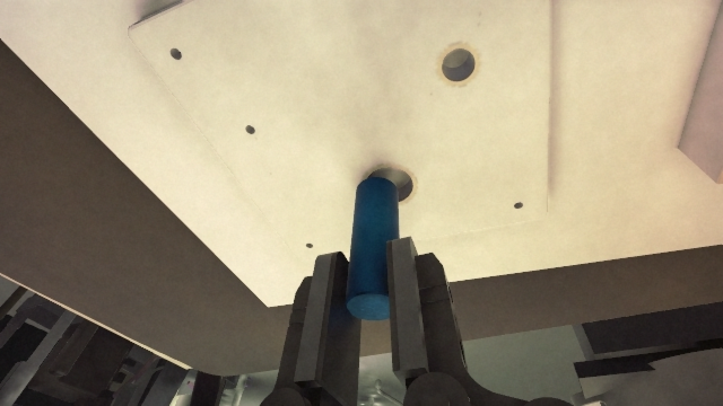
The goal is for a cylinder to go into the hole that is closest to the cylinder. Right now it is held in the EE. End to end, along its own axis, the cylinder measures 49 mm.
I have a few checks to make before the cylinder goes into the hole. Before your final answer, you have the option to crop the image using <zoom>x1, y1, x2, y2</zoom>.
<zoom>270, 130, 490, 350</zoom>
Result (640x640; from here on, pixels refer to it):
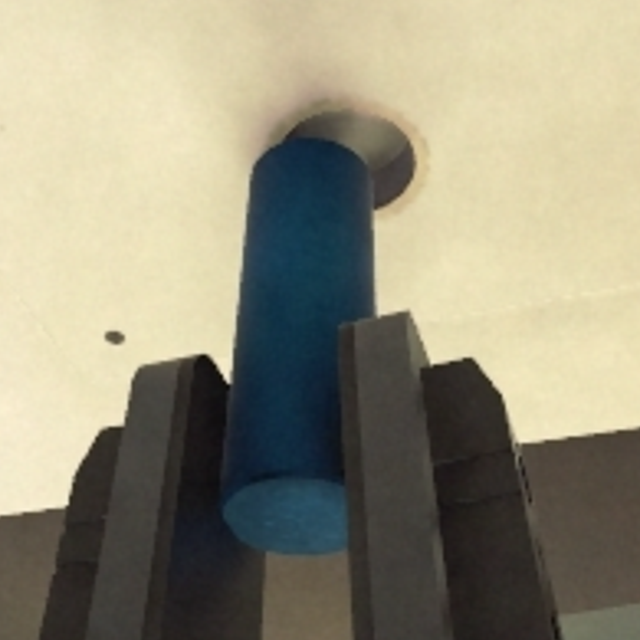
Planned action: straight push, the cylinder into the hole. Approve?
Not yet. Shift the cylinder 4.4 mm right and 2.3 mm towards the camera. Then slide it straight in.
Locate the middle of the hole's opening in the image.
(345, 165)
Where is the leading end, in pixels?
(310, 181)
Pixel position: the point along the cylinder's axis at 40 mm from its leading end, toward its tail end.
(303, 439)
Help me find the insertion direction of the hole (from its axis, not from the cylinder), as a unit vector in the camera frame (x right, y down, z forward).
[0.07, -0.68, 0.73]
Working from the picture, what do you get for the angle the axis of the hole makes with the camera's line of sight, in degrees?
40.4°
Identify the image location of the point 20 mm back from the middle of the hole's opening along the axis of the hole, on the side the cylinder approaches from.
(344, 278)
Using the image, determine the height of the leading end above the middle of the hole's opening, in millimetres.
0.6 mm
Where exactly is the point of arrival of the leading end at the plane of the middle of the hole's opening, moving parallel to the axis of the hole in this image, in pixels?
(311, 178)
